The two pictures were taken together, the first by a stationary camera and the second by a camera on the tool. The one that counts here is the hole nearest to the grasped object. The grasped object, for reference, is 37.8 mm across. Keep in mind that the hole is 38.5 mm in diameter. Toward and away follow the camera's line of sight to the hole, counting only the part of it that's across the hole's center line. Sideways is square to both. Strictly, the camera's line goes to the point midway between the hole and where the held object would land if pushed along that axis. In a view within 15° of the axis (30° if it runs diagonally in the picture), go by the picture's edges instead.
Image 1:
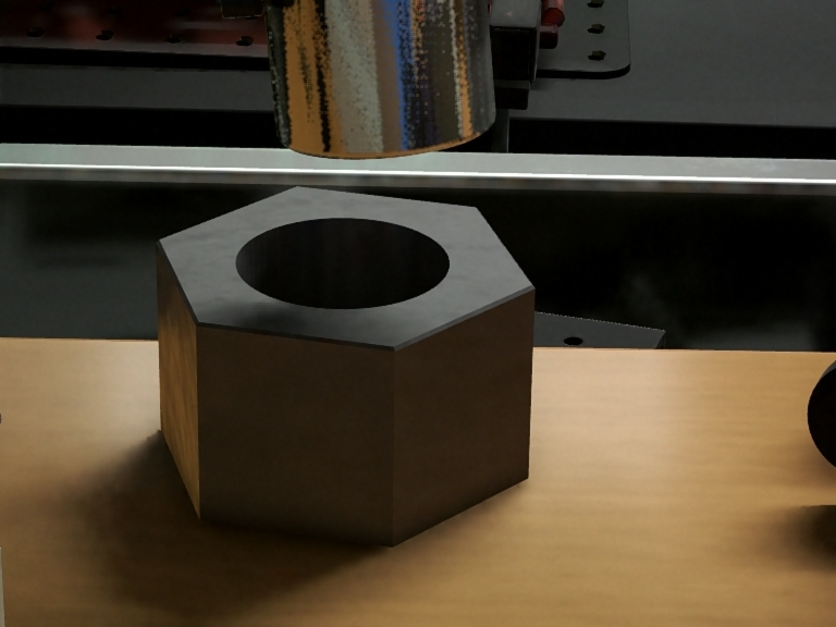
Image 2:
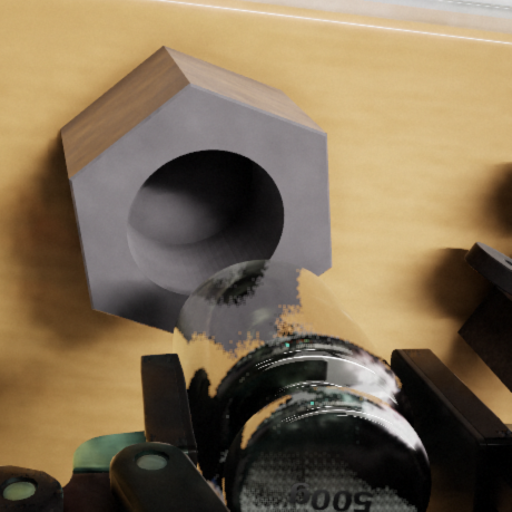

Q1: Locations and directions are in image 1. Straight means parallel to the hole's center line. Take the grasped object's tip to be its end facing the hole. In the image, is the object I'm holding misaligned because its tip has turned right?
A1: Yes
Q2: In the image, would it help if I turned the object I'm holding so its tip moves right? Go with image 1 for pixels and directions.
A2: No
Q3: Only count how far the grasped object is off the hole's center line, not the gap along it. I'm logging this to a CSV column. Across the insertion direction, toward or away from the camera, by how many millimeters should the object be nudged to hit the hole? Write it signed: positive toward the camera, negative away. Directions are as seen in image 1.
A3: -13
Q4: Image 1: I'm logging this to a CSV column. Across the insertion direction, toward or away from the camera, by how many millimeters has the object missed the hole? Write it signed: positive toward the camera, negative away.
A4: 13
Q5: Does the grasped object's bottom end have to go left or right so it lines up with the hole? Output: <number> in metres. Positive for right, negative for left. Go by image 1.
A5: -0.008
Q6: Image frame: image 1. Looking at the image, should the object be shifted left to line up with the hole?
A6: Yes
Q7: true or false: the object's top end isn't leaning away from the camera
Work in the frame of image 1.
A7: false
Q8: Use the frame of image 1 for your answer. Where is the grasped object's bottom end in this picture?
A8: [386, 130]
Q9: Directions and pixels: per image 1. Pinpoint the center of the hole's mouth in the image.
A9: [342, 262]
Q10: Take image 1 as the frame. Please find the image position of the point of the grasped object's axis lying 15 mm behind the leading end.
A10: [379, 45]
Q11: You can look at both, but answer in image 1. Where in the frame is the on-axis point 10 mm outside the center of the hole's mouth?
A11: [342, 211]
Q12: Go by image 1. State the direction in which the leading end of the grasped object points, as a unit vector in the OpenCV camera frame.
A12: [0.08, 0.94, 0.32]
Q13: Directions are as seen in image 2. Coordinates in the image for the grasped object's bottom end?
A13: [258, 340]
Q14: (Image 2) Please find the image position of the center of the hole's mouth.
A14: [205, 225]
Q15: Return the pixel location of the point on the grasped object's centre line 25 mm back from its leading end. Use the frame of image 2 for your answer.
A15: [283, 392]
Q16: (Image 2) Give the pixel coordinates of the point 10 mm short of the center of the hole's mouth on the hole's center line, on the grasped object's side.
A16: [214, 243]
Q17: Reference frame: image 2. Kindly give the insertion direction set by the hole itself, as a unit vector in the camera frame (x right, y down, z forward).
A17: [-0.08, -0.42, 0.90]
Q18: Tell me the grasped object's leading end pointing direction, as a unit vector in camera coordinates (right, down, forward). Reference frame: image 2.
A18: [0.01, -0.29, 0.96]
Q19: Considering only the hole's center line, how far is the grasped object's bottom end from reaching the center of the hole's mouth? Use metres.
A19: 0.031 m
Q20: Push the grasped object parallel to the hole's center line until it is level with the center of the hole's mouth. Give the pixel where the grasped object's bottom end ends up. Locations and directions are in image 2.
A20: [227, 275]
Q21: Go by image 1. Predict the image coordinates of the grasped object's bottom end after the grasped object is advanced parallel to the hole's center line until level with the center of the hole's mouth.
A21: [385, 293]
